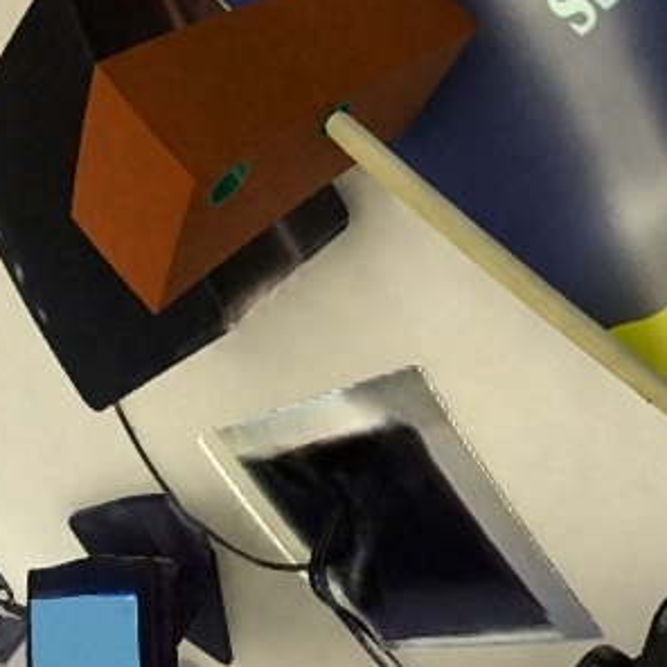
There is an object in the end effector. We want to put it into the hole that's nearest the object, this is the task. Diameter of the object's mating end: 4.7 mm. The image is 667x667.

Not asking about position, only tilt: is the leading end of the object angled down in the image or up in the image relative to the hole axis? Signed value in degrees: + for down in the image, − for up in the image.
+3

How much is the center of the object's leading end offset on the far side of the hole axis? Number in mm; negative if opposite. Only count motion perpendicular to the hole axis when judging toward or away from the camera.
-8.7

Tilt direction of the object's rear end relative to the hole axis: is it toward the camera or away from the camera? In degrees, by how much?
away, 3 degrees

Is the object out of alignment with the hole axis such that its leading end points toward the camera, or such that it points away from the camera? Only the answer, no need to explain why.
toward

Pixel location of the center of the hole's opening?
(334, 119)

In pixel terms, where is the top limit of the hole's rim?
(349, 103)

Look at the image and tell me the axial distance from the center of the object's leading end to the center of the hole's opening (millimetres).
2.3 mm

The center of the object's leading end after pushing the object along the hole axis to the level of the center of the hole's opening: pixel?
(322, 109)

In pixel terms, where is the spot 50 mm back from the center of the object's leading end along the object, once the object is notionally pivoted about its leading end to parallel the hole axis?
(560, 333)
